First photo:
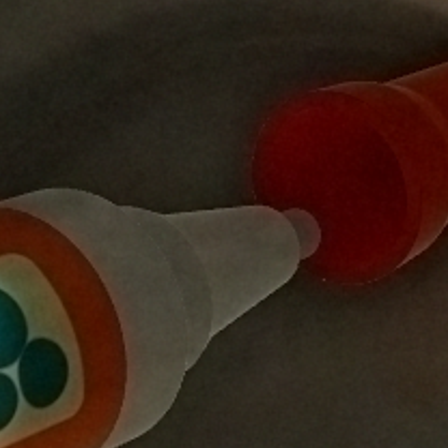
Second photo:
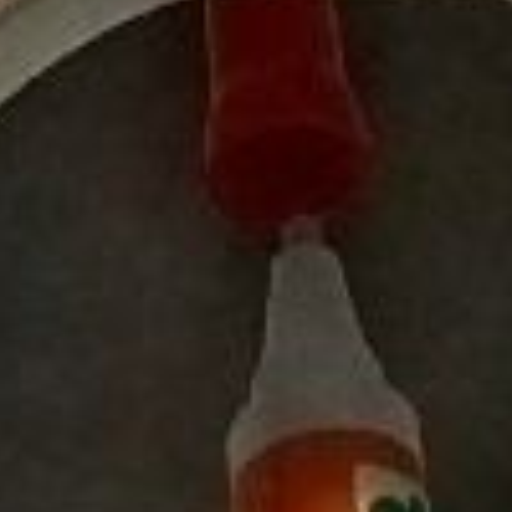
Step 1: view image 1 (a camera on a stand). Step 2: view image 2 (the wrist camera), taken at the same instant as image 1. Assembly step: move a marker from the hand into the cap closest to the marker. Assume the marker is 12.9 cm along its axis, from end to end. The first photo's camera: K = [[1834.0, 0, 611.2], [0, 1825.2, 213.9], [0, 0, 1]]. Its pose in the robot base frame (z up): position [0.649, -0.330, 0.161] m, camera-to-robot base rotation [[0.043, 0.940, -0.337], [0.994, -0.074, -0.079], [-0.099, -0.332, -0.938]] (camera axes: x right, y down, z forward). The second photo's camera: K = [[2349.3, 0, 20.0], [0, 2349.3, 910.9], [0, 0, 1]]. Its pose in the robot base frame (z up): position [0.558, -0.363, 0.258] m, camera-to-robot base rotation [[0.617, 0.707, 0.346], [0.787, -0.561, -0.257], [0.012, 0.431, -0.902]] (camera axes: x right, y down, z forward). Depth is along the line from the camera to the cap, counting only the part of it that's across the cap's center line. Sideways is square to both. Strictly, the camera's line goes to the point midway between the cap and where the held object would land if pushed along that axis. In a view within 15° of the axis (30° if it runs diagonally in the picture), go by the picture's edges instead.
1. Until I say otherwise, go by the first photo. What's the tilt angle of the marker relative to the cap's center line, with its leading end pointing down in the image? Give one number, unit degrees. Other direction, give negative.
2.9
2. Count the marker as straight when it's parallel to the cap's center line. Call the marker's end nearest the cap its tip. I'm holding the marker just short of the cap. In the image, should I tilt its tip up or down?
Up
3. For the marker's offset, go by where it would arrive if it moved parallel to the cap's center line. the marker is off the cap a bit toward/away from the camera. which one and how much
away, 0.8 mm
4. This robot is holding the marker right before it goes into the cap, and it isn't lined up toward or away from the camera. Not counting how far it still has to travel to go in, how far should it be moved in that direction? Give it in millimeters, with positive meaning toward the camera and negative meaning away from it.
+0.8 mm
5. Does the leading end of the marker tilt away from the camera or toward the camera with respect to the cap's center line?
away
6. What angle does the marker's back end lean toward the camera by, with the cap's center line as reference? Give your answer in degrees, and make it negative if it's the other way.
2.2
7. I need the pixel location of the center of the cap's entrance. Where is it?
(335, 189)
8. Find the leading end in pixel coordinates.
(305, 230)
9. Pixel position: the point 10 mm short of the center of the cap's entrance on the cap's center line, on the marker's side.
(256, 225)
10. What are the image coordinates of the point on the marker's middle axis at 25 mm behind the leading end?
(77, 318)
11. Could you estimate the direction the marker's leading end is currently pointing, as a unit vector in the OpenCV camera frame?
[0.42, -0.21, 0.88]
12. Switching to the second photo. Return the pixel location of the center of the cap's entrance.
(287, 174)
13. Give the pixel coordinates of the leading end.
(300, 224)
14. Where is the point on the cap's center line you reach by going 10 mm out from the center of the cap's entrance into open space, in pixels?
(296, 260)
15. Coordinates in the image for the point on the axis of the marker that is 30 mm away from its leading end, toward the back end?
(327, 485)
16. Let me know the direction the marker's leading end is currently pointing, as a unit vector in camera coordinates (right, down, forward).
[-0.02, -0.89, 0.46]
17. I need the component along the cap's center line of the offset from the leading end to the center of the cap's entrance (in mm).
4.4 mm
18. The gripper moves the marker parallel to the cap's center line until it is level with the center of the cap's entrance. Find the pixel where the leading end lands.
(296, 187)
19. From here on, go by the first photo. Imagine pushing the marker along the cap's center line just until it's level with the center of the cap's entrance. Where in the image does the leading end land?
(338, 214)
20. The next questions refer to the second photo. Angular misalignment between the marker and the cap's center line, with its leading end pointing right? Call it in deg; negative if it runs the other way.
0.3
